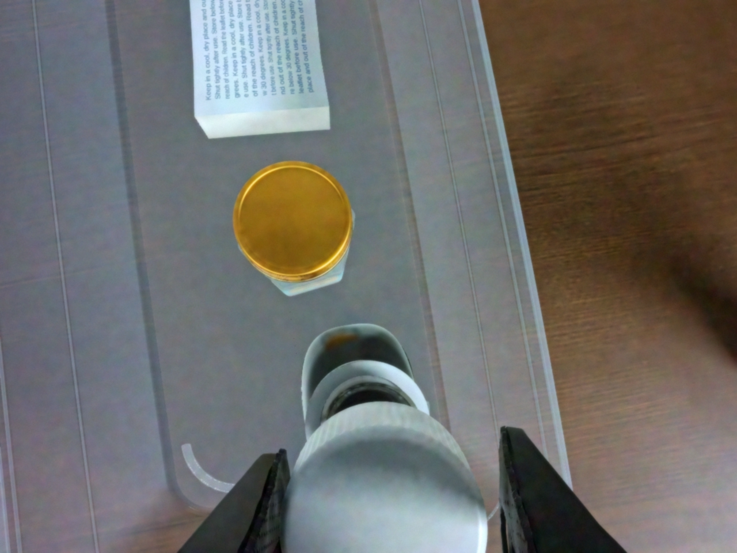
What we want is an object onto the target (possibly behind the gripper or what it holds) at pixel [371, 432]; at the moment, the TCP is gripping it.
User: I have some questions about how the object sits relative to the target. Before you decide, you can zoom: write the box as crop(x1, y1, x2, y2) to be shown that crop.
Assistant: crop(280, 273, 560, 553)
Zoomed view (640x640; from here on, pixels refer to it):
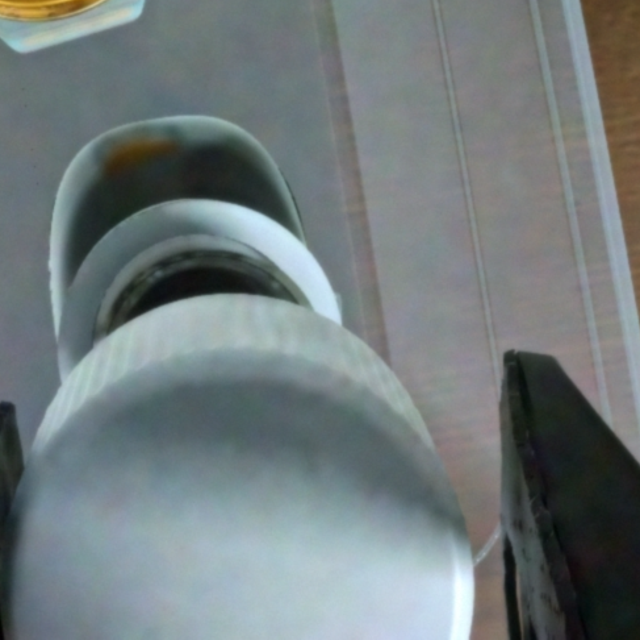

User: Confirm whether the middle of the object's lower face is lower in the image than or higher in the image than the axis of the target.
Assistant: lower

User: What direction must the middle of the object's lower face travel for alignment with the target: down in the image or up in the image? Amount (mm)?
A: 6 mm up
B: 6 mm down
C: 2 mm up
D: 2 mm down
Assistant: A

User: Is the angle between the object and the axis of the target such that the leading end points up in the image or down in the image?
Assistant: up

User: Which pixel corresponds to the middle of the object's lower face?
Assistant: (232, 497)

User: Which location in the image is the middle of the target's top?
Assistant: (210, 365)

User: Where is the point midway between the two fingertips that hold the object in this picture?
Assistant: (241, 488)

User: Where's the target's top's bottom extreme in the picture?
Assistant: (210, 490)

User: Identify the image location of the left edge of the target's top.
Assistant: (89, 366)

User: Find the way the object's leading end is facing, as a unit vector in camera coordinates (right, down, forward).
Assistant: [0.01, 0.01, 1.00]

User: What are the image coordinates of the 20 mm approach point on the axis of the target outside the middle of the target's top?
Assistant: (226, 401)

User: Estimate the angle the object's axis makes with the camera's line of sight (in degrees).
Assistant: 20.0

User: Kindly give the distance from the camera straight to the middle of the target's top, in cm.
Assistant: 12.7 cm

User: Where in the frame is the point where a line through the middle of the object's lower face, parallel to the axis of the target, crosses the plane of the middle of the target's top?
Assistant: (210, 431)

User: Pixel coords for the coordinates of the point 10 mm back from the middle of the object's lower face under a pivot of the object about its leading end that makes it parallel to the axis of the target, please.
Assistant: (244, 534)
